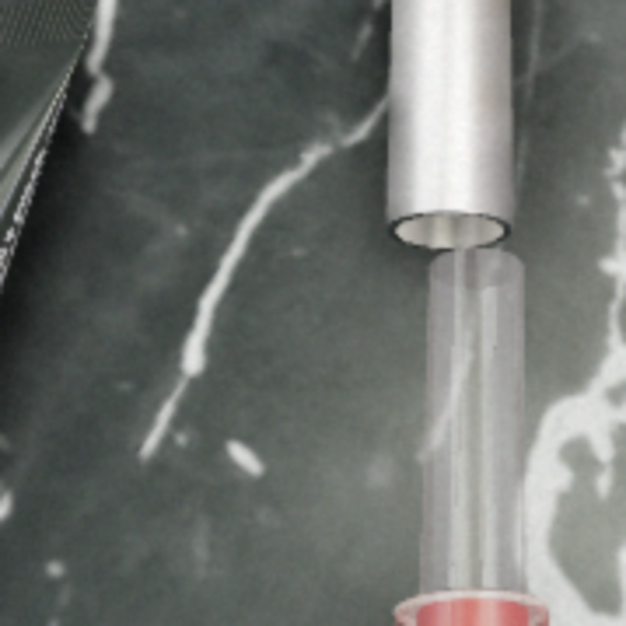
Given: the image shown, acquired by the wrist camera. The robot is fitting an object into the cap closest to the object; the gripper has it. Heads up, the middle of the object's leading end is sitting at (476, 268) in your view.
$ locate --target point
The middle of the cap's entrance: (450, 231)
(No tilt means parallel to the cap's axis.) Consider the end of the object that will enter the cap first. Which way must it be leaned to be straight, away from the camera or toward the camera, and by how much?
Toward the camera, 9.6°

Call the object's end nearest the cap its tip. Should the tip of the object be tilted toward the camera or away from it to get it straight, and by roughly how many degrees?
Toward the camera, 9.6°

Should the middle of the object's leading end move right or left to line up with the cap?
Left

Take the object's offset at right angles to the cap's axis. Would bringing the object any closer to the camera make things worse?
No

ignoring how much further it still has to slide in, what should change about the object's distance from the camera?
make it closer
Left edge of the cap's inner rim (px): (395, 231)
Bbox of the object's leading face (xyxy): [429, 247, 523, 288]
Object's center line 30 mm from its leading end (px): (473, 539)
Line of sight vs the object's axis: 63.8°
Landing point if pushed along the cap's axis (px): (476, 238)
